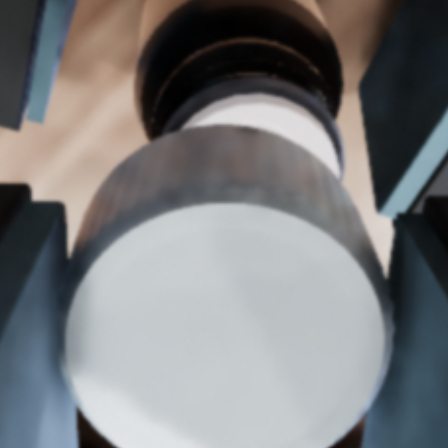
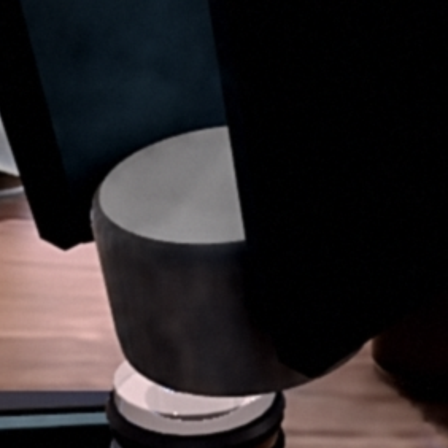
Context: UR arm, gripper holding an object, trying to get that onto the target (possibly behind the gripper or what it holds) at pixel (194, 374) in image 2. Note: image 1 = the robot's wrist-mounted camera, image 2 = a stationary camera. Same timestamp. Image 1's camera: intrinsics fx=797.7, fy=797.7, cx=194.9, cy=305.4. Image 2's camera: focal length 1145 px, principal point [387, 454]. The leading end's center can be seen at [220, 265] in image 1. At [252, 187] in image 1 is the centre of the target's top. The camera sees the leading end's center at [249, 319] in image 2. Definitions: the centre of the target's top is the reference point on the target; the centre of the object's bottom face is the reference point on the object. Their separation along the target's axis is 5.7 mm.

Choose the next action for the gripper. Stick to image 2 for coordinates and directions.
Tilt the object's tail end 6 degrees right and 7 degrees farther from the camera, pivoting on its leading end. Move the object 6.0 mm left. Then guide it straight on.
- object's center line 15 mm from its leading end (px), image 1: [224, 346]
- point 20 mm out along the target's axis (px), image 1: [270, 312]
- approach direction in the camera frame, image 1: [-0.01, -0.60, 0.80]
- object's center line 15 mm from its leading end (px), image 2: [228, 188]
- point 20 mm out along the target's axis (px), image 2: [182, 192]
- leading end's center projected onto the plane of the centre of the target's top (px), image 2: [251, 367]
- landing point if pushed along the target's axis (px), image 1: [218, 233]
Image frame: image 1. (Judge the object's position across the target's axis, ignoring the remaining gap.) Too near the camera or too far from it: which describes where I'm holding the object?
Too far from it.
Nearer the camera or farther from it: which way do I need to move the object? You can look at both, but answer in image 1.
Nearer the camera.
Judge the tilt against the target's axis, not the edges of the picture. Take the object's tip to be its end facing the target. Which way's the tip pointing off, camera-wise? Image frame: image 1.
Away from the camera.
